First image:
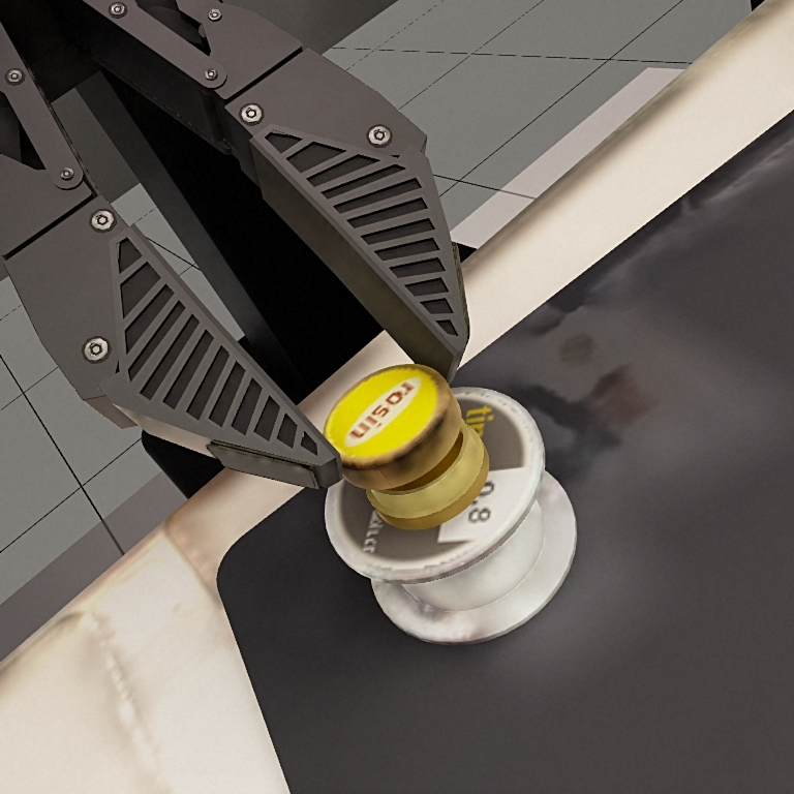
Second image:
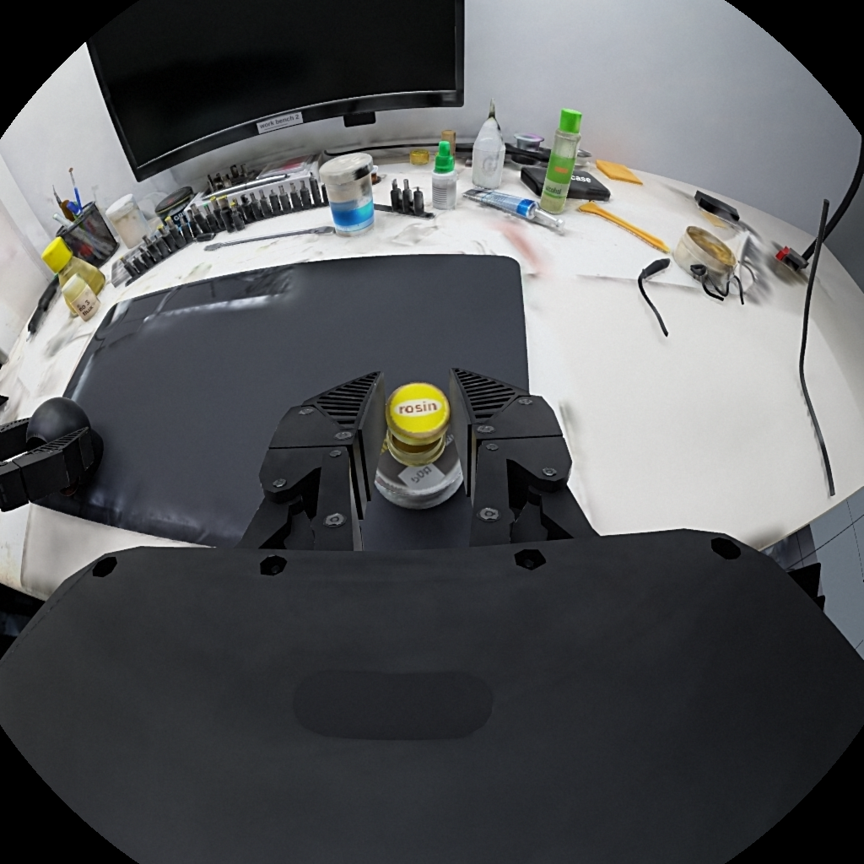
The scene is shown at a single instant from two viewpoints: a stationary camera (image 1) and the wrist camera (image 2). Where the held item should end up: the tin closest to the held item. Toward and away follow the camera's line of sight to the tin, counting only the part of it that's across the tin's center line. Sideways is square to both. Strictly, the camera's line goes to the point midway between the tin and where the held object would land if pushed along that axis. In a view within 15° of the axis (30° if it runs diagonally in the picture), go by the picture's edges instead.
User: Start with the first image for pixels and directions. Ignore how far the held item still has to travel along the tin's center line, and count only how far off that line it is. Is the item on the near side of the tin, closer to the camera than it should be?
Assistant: Yes
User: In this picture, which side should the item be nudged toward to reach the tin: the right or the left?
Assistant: It should be nudged toward the right.
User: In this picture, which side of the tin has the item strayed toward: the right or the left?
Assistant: It has strayed toward the left.
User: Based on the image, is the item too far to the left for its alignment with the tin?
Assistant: Yes
